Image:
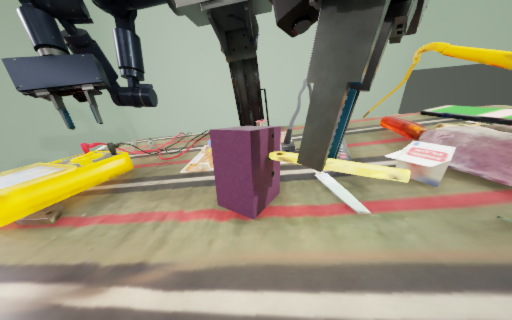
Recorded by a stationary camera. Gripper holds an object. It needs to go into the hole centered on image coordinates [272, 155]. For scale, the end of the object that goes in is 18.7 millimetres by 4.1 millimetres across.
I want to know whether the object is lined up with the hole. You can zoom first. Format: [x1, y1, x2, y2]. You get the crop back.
[210, 70, 350, 210]
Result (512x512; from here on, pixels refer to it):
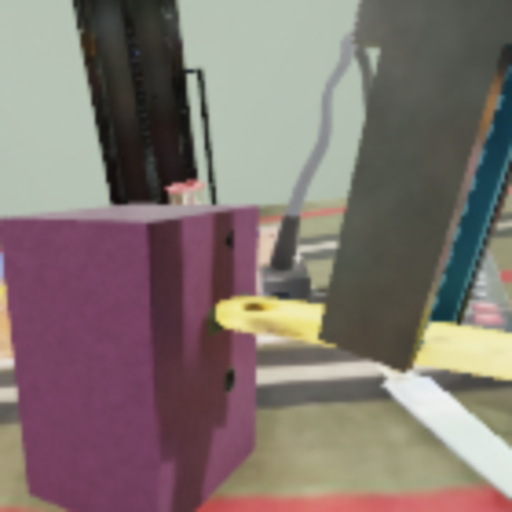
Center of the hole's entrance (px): (230, 312)
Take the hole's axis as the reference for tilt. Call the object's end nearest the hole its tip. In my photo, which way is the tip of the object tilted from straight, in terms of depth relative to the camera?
Away from the camera
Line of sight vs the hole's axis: 65°
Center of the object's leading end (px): (222, 308)
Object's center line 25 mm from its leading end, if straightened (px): (323, 320)
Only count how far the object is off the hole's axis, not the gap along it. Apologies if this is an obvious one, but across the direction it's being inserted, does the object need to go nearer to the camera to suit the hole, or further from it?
further
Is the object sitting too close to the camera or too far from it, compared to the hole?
Too close
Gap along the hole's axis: 1.4 mm
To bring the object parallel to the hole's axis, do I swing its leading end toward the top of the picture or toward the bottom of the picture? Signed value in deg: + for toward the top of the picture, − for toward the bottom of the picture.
-2
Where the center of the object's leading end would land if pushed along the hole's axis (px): (217, 307)
